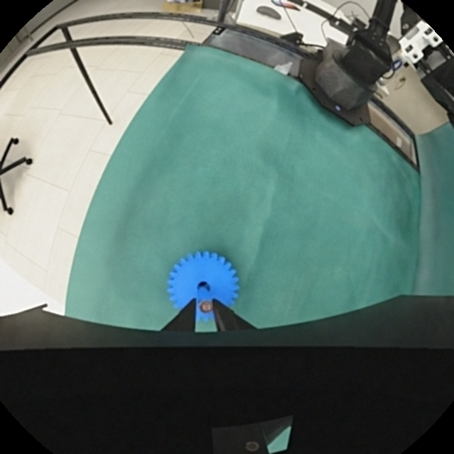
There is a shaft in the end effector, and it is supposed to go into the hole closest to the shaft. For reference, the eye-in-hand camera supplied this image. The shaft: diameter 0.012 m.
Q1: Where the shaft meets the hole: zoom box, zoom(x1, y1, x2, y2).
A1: zoom(150, 240, 250, 340)
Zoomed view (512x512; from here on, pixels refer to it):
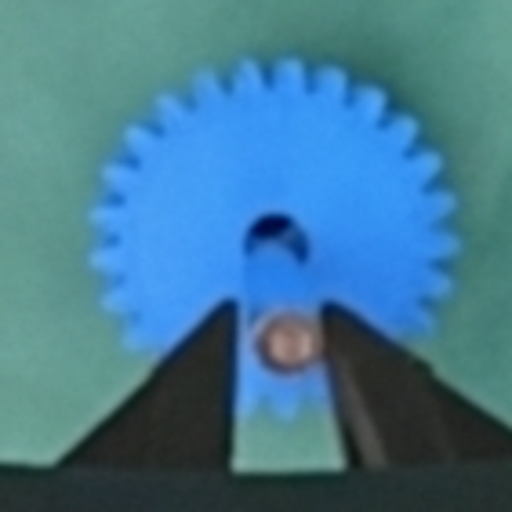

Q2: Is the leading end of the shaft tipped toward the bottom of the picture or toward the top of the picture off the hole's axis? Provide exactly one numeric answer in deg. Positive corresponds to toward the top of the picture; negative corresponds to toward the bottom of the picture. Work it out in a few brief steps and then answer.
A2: Leading end at (271, 272)
50 mm back along its center line: (289, 344)
If it were straight, that would be at (288, 338)
The difference has a component of 6.3 px toward the bottom of the picture
At about 6.0 px/mm, that's 6.3 / 6.0 = 1.0 mm
Its back end leans asin(1.0 / 50) = 1° that way, so its leading end points toward the top of the picture
So: 1

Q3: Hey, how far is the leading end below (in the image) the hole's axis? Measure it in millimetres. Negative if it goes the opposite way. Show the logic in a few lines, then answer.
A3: Leading end at (271, 272), hole at (276, 245)
Gap along the axis ≈ 12.7 mm
Pushed straight in, it lands at (268, 260)
Its miss has a component of 15.4 px toward the bottom of the picture
Scale that way ≈ 4.46 px/mm
Offset = 15.4 / 4.46 = 3.5 mm
So: 3.5
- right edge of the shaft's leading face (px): (300, 272)
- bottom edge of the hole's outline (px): (277, 275)
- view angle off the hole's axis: 11 deg
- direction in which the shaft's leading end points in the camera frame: [-0.18, 0.10, 0.98]
